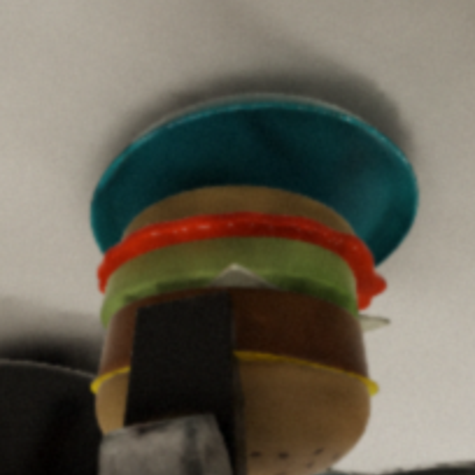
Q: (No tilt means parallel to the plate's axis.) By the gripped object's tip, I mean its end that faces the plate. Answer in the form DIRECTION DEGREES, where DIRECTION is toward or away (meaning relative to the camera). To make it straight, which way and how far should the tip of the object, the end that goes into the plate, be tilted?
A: away 4.8

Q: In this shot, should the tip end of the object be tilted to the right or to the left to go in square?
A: It should be tilted to the left.

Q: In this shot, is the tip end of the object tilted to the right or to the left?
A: It's tilted to the right.

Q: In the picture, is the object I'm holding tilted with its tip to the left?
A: No

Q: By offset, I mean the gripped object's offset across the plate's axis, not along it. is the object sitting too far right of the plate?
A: no

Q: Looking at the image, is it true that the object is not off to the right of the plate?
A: Yes
